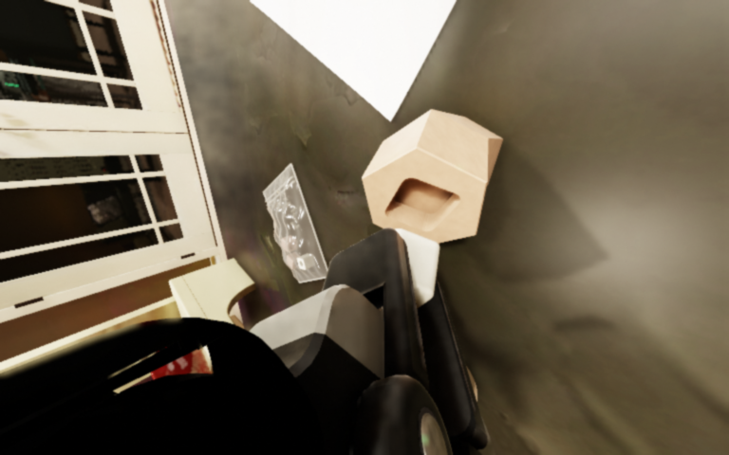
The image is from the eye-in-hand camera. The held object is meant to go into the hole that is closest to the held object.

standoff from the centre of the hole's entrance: 20.0 mm
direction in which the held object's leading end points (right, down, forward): [0.32, -0.66, 0.68]
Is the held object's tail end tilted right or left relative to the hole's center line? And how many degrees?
1.0° right
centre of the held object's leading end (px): [405, 250]
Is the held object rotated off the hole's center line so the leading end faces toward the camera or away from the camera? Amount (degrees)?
5.5° away
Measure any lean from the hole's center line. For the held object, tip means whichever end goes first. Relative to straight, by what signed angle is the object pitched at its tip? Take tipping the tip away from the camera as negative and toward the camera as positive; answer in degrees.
-5.5°
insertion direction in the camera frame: [0.34, -0.72, 0.61]
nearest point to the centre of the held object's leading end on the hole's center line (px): [406, 250]
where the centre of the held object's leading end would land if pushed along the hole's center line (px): [418, 207]
